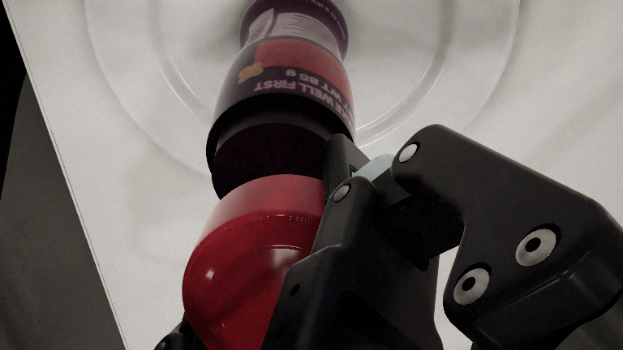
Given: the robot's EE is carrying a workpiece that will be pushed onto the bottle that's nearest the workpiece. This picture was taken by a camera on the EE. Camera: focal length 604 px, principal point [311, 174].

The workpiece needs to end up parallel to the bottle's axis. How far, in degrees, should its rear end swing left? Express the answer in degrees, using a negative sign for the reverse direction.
-2
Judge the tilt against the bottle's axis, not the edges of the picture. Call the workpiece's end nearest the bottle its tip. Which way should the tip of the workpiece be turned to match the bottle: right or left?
Left
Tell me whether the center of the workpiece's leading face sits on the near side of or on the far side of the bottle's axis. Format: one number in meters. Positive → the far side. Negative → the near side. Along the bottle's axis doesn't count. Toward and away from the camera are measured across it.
0.0020
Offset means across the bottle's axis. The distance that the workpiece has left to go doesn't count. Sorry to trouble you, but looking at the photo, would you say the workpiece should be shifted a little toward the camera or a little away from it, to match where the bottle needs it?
toward
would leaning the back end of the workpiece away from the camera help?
yes
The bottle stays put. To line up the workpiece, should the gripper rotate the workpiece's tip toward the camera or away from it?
Rotate the tip 13° toward the camera.
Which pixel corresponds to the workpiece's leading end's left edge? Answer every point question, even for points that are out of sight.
[199, 246]
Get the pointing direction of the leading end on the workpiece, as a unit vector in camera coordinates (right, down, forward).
[0.04, -0.41, 0.91]
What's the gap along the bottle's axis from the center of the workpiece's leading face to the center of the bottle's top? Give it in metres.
0.0310 m
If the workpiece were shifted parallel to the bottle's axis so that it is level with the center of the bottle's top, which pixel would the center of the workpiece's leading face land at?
[295, 186]
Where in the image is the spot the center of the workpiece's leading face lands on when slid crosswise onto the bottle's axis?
[270, 249]
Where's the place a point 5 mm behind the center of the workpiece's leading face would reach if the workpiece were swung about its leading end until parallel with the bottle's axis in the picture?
[289, 269]
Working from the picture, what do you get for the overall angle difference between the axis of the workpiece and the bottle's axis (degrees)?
13
